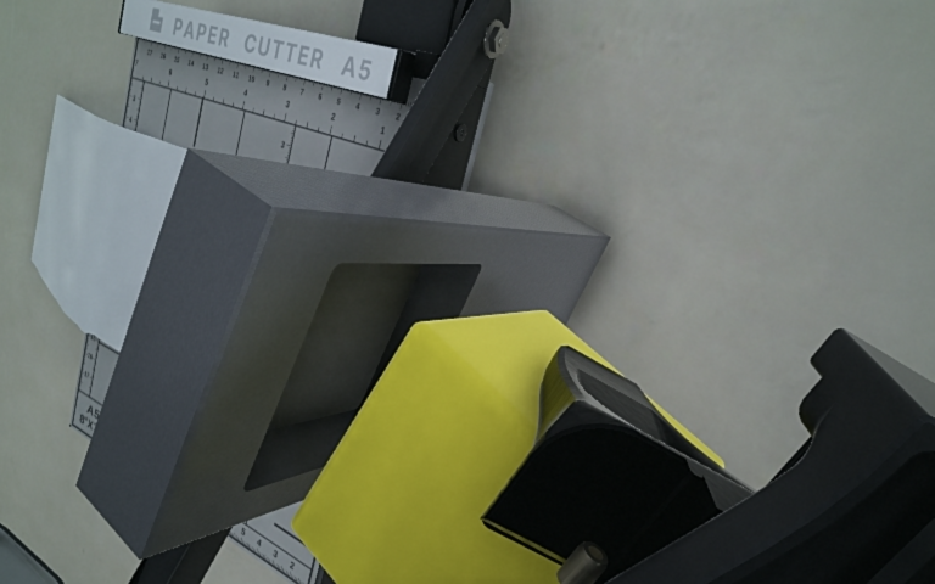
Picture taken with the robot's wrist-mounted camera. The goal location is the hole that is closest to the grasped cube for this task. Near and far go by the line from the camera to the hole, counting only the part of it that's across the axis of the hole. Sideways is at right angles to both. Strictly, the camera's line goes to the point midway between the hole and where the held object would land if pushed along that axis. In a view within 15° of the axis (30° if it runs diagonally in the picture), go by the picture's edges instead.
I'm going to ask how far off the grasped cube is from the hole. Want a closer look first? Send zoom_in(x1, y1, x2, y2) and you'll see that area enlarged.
zoom_in(210, 34, 760, 584)
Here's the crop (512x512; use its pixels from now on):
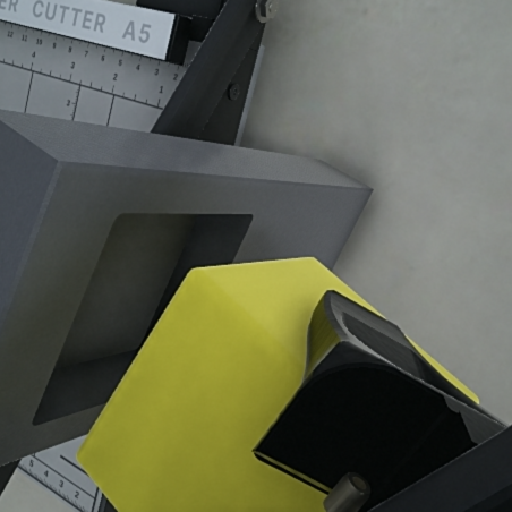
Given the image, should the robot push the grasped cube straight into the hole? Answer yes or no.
No. Tilt the grasped cube's back end 7° toward the top of the picture and 4° to the near side, pivoting on its leading end. Then push it straight in.
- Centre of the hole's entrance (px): [152, 311]
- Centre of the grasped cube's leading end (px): [200, 347]
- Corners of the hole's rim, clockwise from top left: [117, 213], [255, 214], [177, 380], [29, 427]
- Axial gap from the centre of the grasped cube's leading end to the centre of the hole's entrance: 18.1 mm
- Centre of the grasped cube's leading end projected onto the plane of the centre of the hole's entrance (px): [153, 310]
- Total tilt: 8°
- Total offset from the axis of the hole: 0.5 mm
